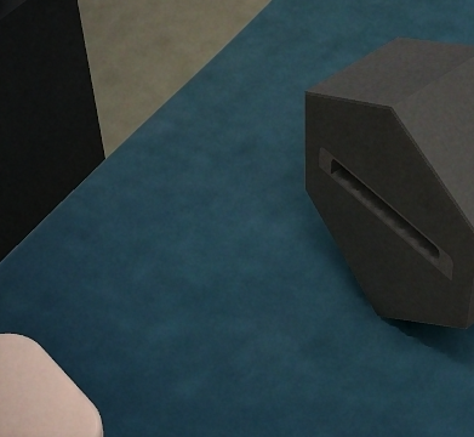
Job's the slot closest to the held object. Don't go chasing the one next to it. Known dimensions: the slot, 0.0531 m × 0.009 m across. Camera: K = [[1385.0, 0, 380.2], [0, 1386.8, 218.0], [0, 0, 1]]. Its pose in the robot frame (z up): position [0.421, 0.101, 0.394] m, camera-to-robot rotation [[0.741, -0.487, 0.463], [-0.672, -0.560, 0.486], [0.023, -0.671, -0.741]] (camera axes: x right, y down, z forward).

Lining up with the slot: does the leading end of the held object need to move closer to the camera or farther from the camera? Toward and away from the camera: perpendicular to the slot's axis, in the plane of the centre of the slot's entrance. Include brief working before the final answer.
Leading end at (67, 378), slot at (383, 210)
Gap along the axis ≈ 120.2 mm
Pushed straight in, it lands at (385, 175)
Its miss has a component of 20.4 px closer to the camera
Scale that way ≈ 1.46 px/mm
Offset = 20.4 / 1.46 = 14.0 mm
Final answer: farther
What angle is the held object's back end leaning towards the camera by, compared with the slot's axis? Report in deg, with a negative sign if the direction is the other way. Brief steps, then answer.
Leading end at (67, 378)
10 mm back along its center line: (37, 397)
If it were straight, that would be at (37, 398)
The difference has a component of 0.5 px closer to the camera
At about 0.79 px/mm, that's 0.5 / 0.79 = 0.6 mm
Its back end leans asin(0.6 / 10) = 3° that way, so its leading end points farther from the camera
Final answer: 3
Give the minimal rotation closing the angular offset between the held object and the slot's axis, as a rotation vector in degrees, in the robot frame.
[0, -4, 0]
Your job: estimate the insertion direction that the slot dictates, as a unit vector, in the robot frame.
[1.00, 0.00, 0.00]
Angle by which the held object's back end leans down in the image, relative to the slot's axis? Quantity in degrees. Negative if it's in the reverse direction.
-2
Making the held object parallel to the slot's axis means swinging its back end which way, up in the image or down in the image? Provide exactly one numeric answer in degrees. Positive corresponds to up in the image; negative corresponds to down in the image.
-2
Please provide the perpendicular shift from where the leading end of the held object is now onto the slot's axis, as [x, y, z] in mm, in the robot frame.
[0.0, 0.2, -16.7]
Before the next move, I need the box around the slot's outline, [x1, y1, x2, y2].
[330, 156, 440, 267]
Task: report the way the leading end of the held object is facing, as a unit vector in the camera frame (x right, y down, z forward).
[0.73, -0.44, 0.51]
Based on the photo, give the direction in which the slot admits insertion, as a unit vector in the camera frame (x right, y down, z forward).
[0.74, -0.49, 0.46]
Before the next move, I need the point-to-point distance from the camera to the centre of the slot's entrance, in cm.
45.6 cm
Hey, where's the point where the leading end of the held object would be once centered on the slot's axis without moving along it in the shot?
(76, 412)
